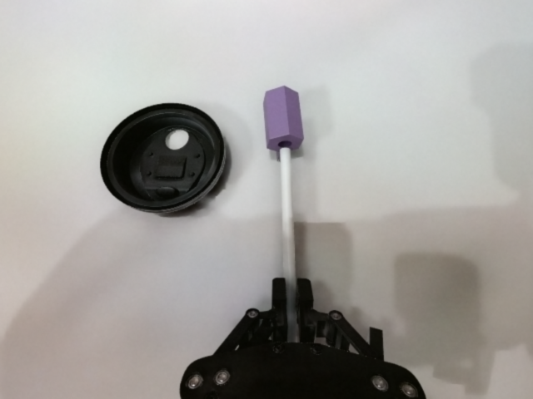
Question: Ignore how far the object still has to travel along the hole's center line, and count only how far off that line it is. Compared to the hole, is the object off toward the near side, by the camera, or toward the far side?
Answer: Toward the far side, 7 mm.

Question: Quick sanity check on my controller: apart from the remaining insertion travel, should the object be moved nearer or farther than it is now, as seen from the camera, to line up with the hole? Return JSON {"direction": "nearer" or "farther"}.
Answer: {"direction": "nearer"}

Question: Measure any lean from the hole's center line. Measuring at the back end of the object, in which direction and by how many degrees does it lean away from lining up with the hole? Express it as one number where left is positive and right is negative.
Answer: +4°
